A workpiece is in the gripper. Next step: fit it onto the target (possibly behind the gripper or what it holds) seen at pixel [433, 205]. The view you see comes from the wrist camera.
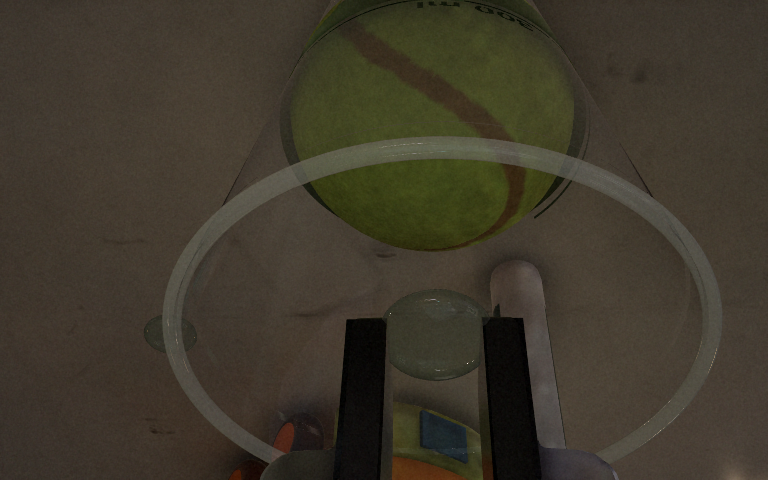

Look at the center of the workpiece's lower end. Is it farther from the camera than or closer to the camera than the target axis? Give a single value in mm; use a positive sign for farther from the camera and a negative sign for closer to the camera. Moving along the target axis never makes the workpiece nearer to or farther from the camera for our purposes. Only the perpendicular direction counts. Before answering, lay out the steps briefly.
Leading end at (435, 324), target at (433, 205)
Gap along the axis ≈ 30.4 mm
Pushed straight on, it lands at (432, 211)
Its miss has a component of 5.5 px farther from the camera
Scale that way ≈ 3.58 px/mm
Offset = 5.5 / 3.58 = 1.5 mm
Answer: 1.5
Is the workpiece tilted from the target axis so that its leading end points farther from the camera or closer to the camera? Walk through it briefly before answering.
If it were straight, the workpiece would be seen about 50° from end-on
It's seen about 44° from end-on
Its tail end leans 50 - 44 = 6° closer to the camera, so its leading end points farther from the camera
Answer: farther
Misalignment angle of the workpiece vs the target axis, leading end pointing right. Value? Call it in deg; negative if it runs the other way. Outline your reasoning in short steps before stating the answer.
Leading end at (435, 324)
10 mm back along its center line: (436, 364)
If it were straight, that would be at (437, 368)
The difference has a component of 0.4 px left
At about 5.76 px/mm, that's 0.4 / 5.76 = 0.1 mm
Its tail end leans asin(0.1 / 10) = 1° that way, so its leading end points right
Answer: 1
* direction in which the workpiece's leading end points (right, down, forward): [0.03, -0.63, 0.78]
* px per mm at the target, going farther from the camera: 3.6
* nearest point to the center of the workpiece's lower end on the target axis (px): (437, 318)
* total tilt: 6 degrees
